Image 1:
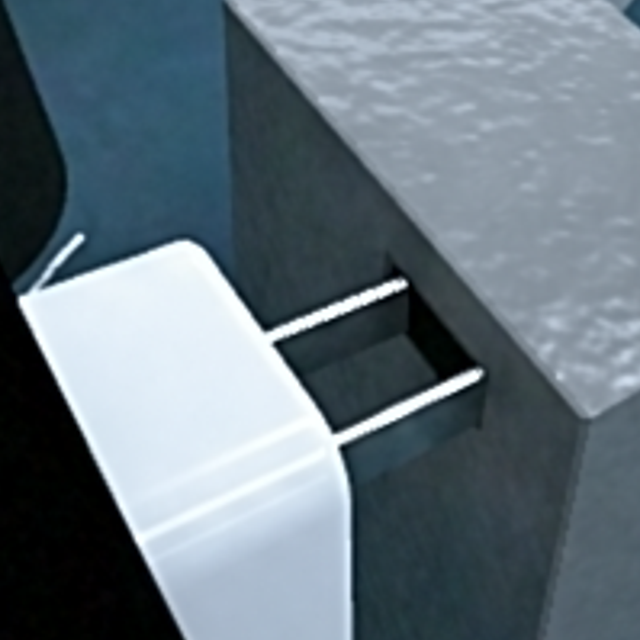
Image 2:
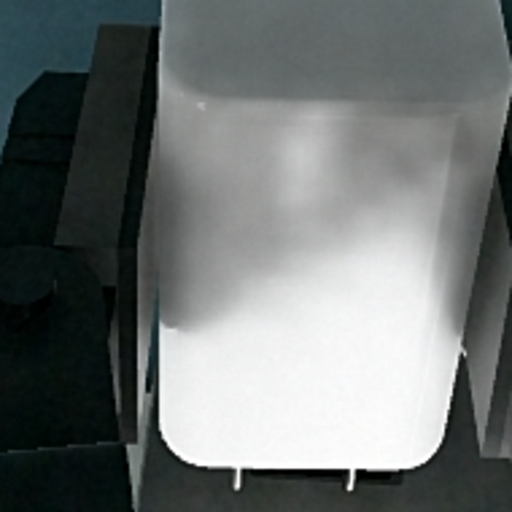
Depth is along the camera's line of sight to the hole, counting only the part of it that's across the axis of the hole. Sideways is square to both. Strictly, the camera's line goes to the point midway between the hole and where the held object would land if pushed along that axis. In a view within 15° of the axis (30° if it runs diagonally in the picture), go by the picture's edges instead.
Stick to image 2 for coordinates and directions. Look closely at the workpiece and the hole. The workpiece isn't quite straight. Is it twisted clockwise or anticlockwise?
anticlockwise

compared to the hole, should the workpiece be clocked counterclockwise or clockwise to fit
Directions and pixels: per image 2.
clockwise

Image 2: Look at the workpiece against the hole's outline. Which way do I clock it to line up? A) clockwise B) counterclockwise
A

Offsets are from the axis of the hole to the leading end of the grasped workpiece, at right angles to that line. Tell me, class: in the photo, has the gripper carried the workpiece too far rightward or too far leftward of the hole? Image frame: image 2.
It has carried it too far leftward.

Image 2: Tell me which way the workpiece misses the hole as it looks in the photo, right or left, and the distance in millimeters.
Left, 3.9 millimeters

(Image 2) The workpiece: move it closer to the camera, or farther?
Farther

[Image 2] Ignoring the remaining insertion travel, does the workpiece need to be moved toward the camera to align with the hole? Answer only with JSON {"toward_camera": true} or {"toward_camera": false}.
{"toward_camera": false}

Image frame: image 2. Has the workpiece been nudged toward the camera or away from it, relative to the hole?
Toward it
